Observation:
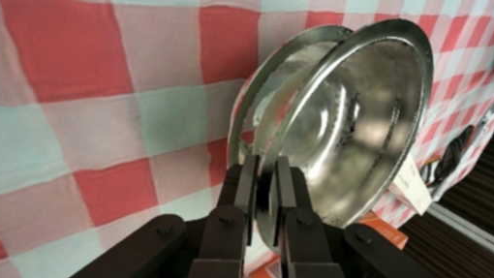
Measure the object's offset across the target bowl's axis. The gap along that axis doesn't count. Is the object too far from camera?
No
